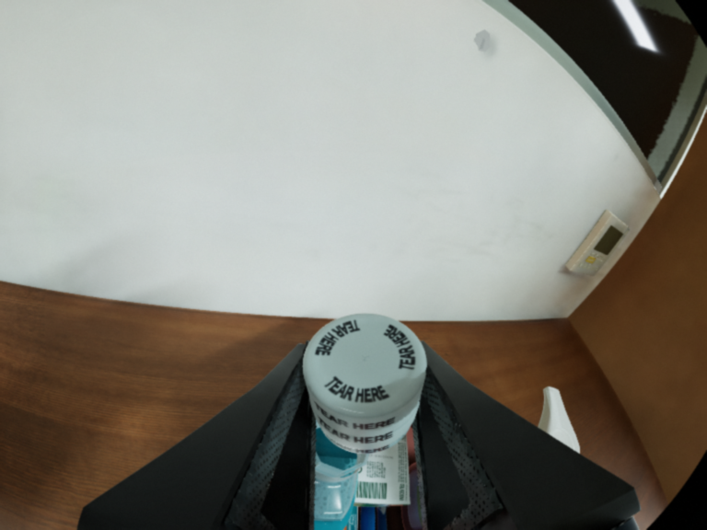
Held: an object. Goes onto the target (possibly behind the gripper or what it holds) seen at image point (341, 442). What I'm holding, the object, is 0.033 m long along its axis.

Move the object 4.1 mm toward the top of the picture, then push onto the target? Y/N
No. That move goes the wrong way. Tilt the object's rear end 21.9° to the right, pivoting on its leading end. Move the object 4.1 mm toward the bottom of the picture. Then push it straight on.

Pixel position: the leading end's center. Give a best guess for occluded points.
[365, 409]

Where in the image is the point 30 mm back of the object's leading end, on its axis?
[364, 362]

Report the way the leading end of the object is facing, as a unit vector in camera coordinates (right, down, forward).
[0.04, 0.77, 0.63]

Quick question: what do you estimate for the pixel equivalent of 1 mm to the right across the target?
2.5

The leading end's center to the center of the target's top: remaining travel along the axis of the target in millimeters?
24.7 mm

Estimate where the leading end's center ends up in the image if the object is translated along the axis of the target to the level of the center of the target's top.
[341, 432]
